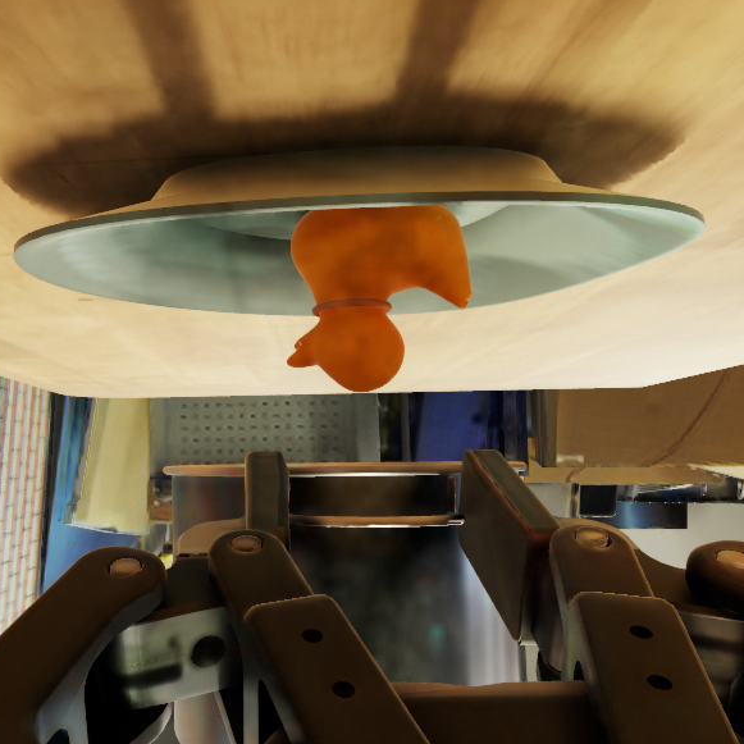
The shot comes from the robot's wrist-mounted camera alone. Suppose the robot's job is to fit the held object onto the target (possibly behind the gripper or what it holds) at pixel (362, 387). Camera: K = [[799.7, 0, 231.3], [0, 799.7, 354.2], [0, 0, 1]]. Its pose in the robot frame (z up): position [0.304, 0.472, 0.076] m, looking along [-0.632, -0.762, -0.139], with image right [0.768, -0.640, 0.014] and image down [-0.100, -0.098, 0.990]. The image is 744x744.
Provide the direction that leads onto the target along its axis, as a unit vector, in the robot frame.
[0.00, 0.00, -1.00]
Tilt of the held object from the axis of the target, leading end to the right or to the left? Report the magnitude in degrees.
0 degrees
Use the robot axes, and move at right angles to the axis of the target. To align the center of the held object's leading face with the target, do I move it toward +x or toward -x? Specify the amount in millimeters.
6.0 mm +x
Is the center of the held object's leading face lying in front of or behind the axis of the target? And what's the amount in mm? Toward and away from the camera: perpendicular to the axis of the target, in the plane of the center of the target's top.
Can't tell exactly from this view: probably between 9.0 mm in front and 7.0 mm behind. I'd look again from closer, or from another side.
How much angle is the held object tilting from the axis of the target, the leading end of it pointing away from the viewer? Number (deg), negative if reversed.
0
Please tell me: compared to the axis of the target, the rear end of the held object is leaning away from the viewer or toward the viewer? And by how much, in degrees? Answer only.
0 degrees
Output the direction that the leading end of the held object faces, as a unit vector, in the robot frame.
[0.00, 0.01, -1.00]
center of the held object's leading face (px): (339, 463)
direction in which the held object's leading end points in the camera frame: [-0.01, -0.99, 0.13]
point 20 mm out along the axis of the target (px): (365, 461)
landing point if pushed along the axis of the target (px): (336, 388)
